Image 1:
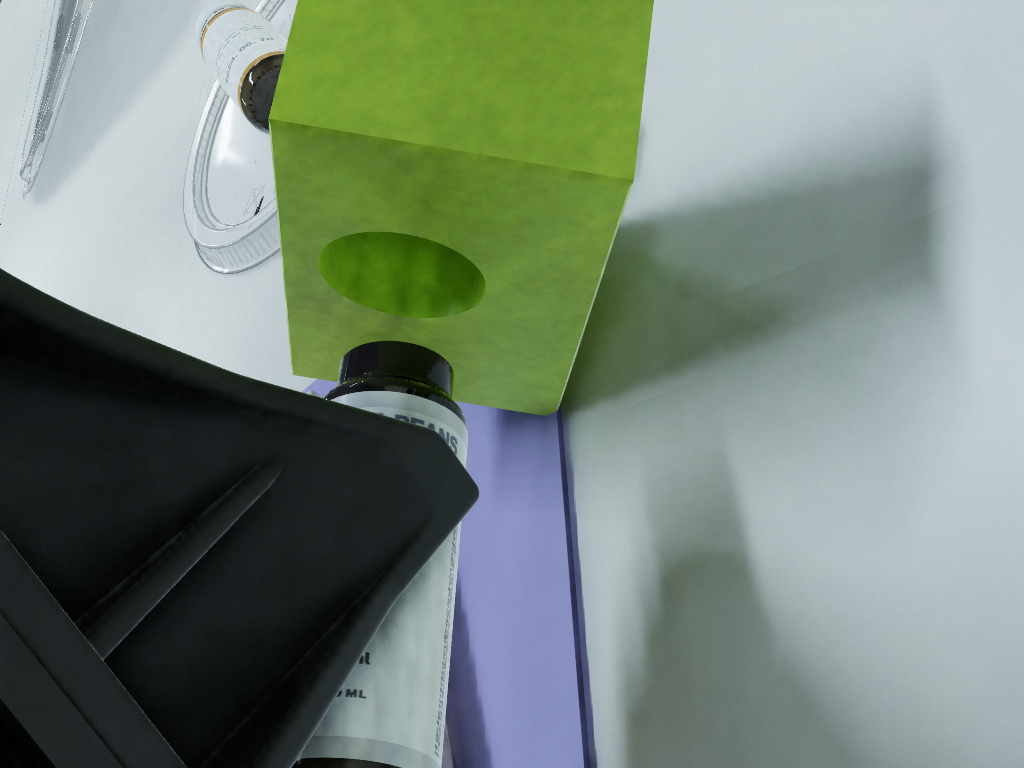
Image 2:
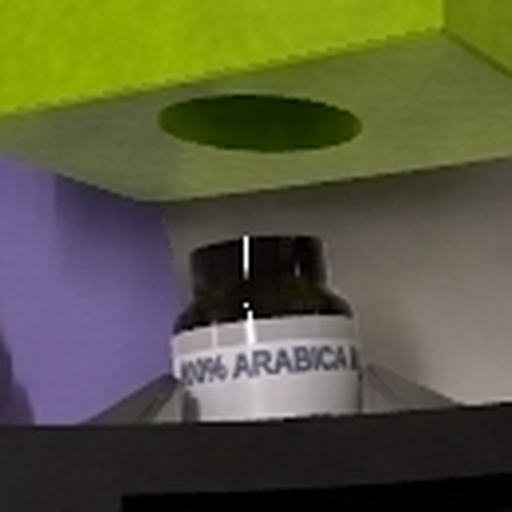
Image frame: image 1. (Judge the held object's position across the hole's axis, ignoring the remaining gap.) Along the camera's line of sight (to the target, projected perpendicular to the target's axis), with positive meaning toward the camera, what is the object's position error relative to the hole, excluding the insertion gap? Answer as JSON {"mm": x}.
{"mm": -0.9}
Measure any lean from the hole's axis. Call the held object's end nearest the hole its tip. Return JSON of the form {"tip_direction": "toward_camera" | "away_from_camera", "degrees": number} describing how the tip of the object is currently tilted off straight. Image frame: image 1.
{"tip_direction": "away_from_camera", "degrees": 7.1}
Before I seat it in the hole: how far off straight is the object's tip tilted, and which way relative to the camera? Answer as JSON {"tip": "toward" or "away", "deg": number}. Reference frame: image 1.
{"tip": "away", "deg": 7.1}
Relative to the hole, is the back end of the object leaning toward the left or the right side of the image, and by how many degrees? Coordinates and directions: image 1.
Toward the right side, 3.2 degrees
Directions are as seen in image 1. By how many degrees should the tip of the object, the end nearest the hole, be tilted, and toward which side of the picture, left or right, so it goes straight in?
3.2° to the right
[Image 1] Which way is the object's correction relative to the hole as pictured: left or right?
Left
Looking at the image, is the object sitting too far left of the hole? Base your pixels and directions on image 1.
No
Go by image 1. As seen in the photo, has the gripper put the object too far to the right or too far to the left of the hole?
It has put it too far to the right.
